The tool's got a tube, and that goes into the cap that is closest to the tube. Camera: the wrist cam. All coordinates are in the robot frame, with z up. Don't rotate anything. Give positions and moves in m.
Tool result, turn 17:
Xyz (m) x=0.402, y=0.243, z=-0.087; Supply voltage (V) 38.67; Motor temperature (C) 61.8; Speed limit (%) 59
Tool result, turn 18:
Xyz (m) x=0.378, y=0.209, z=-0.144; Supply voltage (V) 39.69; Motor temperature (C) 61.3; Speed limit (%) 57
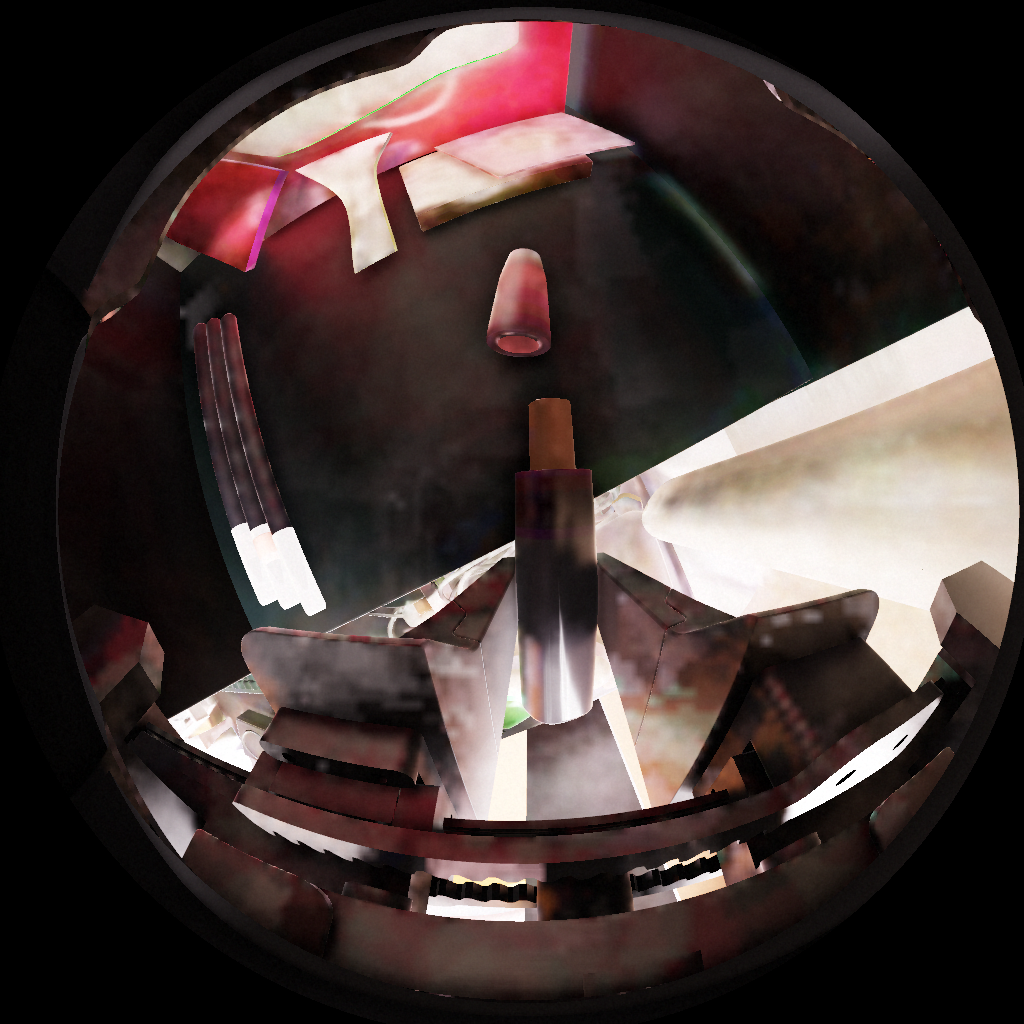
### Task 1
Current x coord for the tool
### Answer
0.378 m
